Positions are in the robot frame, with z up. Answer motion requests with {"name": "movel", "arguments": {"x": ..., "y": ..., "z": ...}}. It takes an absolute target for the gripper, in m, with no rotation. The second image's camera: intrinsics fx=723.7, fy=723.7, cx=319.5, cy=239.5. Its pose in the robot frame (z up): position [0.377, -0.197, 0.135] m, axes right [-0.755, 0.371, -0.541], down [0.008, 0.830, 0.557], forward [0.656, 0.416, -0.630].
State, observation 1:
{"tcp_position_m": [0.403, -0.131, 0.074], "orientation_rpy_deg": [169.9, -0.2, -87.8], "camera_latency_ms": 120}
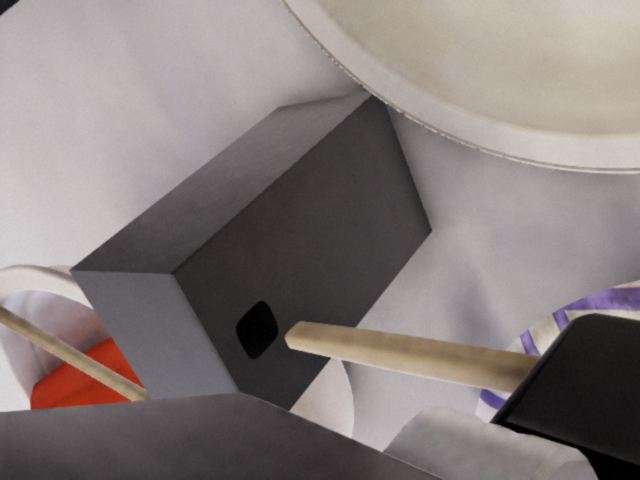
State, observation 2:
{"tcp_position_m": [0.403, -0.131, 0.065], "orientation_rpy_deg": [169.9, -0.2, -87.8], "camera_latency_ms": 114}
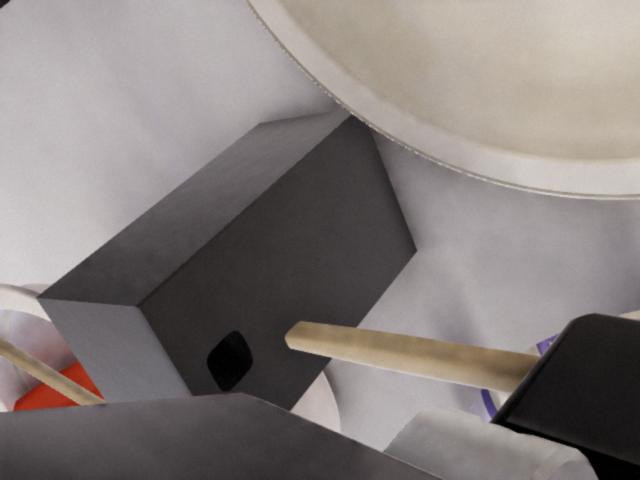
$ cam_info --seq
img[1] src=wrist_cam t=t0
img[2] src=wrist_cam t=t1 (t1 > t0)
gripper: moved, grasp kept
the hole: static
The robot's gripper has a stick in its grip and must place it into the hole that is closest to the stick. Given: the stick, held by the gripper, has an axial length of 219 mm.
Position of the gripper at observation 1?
[0.403, -0.131, 0.074]
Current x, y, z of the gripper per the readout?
[0.403, -0.131, 0.065]
